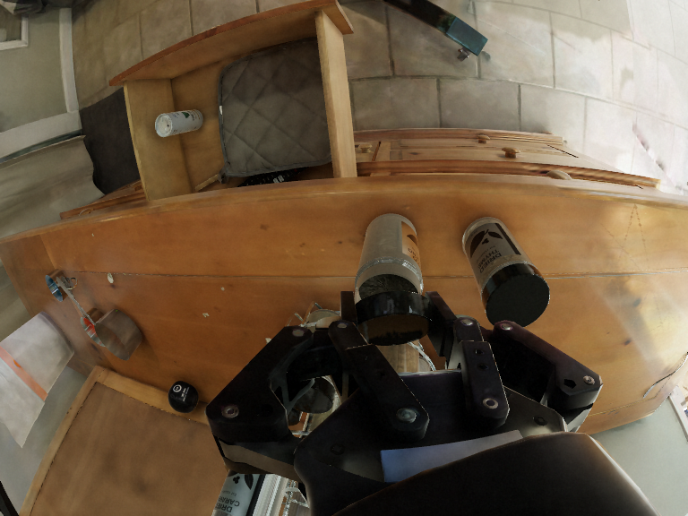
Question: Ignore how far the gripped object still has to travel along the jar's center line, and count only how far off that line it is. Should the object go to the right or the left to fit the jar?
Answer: It should go to the left.
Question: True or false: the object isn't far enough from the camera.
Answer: True
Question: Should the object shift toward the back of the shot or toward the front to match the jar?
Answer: Toward the back
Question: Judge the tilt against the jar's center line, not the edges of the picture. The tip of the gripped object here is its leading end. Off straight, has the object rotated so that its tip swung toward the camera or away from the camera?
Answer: Toward the camera
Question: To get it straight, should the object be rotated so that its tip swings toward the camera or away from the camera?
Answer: Away from the camera
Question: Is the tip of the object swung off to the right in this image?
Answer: No.
